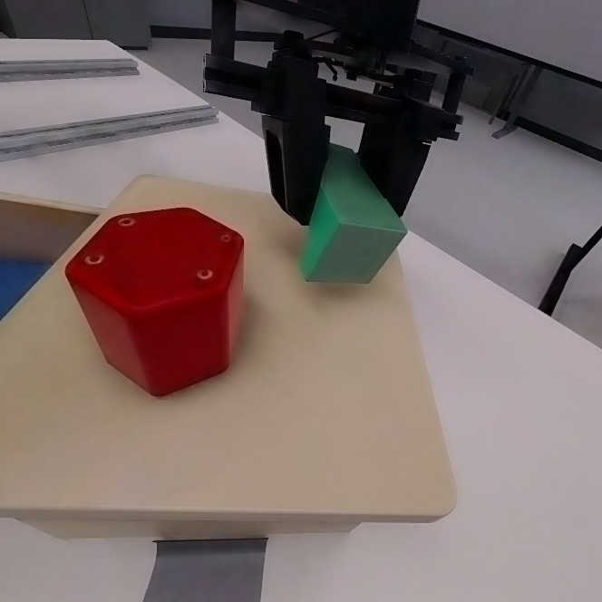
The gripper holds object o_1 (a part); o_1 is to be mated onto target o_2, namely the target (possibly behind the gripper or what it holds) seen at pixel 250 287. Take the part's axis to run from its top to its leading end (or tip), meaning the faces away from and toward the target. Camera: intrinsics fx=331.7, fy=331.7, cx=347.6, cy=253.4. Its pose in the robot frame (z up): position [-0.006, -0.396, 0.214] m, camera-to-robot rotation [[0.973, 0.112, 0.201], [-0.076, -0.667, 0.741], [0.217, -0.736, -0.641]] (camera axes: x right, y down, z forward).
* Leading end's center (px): (317, 233)
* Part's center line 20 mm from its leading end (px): (335, 197)
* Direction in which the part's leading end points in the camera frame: [-0.42, 0.71, 0.57]
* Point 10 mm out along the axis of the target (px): (250, 270)
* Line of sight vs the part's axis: 56°
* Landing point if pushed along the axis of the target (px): (311, 264)
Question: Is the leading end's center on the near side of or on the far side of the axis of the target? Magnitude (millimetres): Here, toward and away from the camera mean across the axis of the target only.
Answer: 18.4 mm to the far side
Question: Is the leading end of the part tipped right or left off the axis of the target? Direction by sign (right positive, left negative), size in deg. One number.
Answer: -13
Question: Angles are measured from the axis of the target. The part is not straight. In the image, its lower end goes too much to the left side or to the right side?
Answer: left
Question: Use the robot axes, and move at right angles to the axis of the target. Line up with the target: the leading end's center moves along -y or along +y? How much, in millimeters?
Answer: 17.8 mm -y
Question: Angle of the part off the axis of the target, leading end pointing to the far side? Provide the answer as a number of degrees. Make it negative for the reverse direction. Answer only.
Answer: -1
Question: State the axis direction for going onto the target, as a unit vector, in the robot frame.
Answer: [0.00, 0.00, -1.00]
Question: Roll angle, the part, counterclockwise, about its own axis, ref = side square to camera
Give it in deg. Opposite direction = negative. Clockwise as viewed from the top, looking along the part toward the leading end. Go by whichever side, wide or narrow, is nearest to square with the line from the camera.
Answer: 33
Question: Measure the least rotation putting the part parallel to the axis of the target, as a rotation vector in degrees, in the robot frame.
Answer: [1, -13, 0]
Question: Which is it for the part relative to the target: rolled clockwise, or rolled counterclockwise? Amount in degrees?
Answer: 20° counterclockwise
